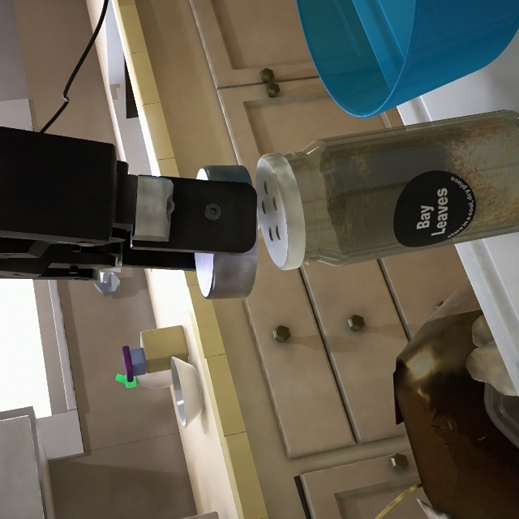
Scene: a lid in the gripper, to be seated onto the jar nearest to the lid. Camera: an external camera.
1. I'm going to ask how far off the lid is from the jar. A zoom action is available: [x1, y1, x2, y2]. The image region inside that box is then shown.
[70, 40, 360, 330]
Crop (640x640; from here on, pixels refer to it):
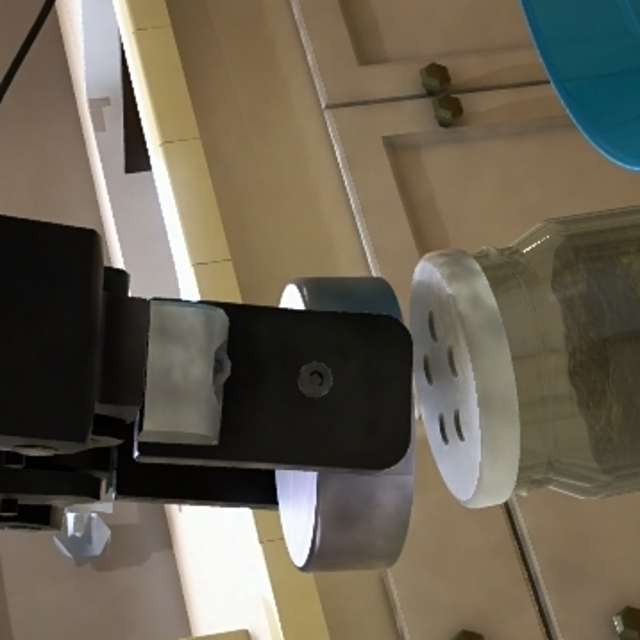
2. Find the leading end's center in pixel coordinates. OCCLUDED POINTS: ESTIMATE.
(384, 423)
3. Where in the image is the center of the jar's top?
(443, 382)
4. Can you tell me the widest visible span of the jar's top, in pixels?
260 px
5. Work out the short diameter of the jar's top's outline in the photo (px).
63 px
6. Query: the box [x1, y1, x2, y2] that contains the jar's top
[407, 254, 483, 510]
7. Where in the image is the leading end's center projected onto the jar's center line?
(392, 391)
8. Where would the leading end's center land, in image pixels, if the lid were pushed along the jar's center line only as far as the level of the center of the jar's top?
(433, 414)
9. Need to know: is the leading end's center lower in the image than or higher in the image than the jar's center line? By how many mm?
Lower, 4.5 mm
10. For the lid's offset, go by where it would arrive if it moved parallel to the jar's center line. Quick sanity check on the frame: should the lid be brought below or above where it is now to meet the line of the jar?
Above
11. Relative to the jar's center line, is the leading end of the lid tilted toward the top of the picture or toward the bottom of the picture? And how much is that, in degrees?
Down, 8°
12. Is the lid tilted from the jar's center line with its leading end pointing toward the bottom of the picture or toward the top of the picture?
Down
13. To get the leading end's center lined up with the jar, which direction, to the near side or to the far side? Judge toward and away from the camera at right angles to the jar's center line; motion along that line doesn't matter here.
Near side
